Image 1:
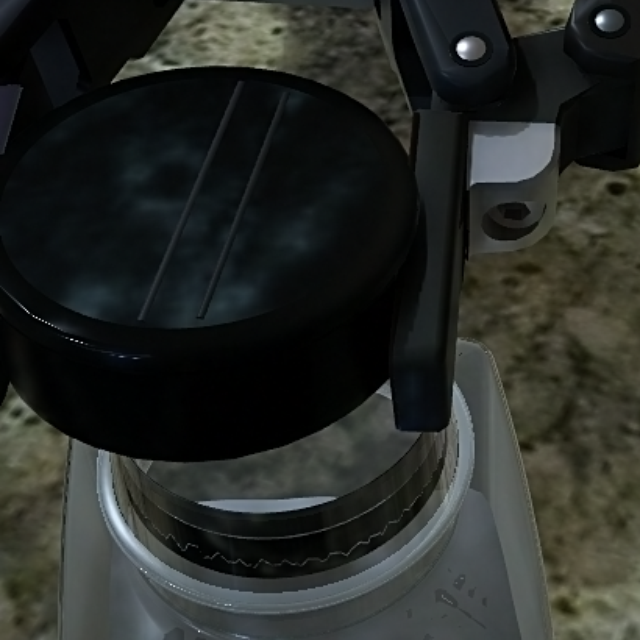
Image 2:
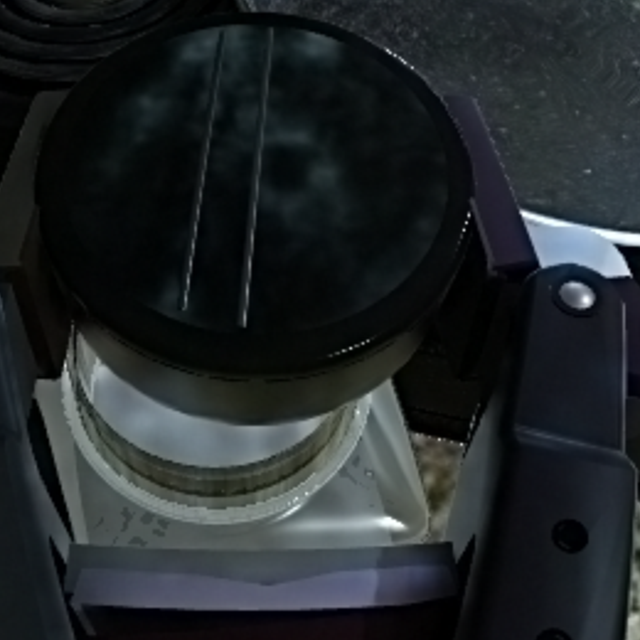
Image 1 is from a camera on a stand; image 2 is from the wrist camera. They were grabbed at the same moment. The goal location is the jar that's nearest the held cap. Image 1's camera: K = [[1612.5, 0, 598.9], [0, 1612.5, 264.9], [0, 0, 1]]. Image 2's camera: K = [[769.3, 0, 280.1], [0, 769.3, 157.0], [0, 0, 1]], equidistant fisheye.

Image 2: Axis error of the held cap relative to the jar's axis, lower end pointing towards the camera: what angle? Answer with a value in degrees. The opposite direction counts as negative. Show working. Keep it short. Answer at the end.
If it were straight, the held cap would be seen about 34° from end-on
It's seen about 32° from end-on
Its rear end leans 34 - 32 = 2° closer to the camera, so its lower end points farther from the camera
Final answer: -2
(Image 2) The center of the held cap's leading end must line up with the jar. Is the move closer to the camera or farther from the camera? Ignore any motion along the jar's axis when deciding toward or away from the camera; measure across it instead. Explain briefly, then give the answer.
Image 2: lower end at (253, 241), jar at (214, 330)
Image 1: lower end at (214, 304), jar at (277, 380)
Let g be the gap along the axis, d the offset away from image 2's camera, and s the offset to the right in image 2
s ≈ 5.7 mm
In image 2 it looks 12.3 mm out along the axis: 0.45 g + 0.89 d - 0.05 s = 12.3
In image 1 it looks 11.3 mm out along the axis: 0.65 g - 0.73 d + 0.2 s = 11.3
Solving: g = 20.1 mm, d = 4.0 mm
Final answer: Closer
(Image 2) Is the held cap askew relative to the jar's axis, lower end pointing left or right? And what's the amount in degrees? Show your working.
Lower end at (253, 241)
10 mm back along its center line: (254, 201)
If it were straight, that would be at (255, 198)
The difference has a component of 0.4 px left
At about 7.68 px/mm, that's 0.4 / 7.68 = 0.1 mm
Its rear end leans asin(0.1 / 10) = 1° that way, so its lower end points right
Final answer: 1° right
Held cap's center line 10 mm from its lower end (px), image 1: (205, 248)
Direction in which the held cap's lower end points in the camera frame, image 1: [-0.05, 0.72, 0.69]
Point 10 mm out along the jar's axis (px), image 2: (213, 299)
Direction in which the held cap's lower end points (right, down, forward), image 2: [-0.05, 0.61, 0.79]
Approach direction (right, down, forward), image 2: [-0.05, 0.64, 0.77]
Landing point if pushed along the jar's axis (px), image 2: (249, 309)
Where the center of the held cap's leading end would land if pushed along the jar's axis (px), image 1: (232, 400)
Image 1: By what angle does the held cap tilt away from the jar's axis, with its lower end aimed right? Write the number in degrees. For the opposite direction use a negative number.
-1
